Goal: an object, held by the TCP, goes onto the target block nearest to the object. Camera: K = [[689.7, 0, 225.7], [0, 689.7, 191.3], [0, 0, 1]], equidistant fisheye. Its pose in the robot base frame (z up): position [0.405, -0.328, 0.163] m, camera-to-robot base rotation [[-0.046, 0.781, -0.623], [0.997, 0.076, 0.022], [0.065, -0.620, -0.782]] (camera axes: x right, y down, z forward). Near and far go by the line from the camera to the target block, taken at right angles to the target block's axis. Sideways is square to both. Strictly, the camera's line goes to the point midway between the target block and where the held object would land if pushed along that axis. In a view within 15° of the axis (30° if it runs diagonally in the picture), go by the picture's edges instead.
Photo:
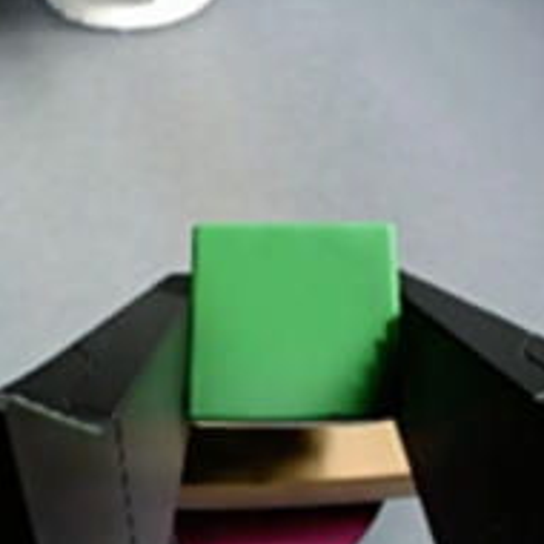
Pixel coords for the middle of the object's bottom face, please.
[283, 346]
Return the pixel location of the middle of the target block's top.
[324, 422]
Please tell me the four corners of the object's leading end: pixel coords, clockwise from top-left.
[200, 266], [365, 267], [369, 426], [196, 426]
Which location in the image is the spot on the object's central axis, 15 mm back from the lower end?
[289, 332]
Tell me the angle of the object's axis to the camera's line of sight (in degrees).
9°
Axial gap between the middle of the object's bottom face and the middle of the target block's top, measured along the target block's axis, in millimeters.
9 mm
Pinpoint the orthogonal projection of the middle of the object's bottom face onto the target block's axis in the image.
[334, 404]
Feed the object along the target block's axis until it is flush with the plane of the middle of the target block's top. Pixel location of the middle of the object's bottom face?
[276, 367]
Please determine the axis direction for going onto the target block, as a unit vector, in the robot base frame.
[0.00, 0.00, -1.00]
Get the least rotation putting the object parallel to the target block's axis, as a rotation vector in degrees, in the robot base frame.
[-4, -17, 0]
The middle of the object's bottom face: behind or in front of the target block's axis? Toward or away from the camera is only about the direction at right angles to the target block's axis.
Behind
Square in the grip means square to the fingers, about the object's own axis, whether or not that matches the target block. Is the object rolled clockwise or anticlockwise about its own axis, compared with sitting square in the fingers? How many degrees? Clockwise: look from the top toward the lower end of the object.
Clockwise, 2°
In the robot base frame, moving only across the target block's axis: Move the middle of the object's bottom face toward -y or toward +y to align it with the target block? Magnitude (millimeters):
+y, 9 mm
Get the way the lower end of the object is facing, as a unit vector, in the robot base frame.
[-0.30, 0.07, -0.95]
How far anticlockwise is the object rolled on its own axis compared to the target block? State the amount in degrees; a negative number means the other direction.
-2
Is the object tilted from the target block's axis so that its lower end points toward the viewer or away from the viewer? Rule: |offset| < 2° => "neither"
Away
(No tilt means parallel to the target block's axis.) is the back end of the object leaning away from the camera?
no
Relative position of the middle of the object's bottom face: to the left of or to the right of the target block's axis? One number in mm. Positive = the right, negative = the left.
-12
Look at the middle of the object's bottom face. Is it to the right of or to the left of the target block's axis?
Left
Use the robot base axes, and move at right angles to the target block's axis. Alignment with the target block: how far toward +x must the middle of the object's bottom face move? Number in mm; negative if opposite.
+10
